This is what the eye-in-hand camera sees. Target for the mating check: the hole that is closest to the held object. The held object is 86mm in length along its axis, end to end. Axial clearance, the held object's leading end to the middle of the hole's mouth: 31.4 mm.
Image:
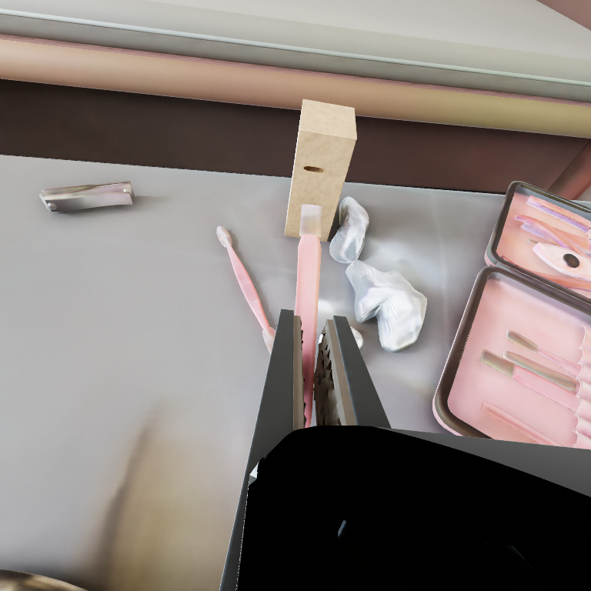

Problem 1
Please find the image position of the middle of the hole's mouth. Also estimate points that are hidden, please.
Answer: (314, 169)
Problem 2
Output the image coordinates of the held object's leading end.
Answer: (311, 205)
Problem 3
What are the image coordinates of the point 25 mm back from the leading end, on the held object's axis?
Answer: (309, 260)
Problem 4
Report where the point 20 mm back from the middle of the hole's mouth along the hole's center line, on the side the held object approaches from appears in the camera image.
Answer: (312, 195)
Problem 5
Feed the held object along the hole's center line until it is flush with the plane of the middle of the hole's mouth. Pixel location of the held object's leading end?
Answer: (314, 163)
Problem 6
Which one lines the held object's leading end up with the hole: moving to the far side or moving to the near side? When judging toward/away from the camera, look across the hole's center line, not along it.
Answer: far side
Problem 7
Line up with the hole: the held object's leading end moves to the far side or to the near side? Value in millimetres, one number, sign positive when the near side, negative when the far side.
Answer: -3.1
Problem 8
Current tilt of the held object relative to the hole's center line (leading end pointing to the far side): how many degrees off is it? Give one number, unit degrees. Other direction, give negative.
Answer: -15
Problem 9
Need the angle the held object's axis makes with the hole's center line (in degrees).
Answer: 15
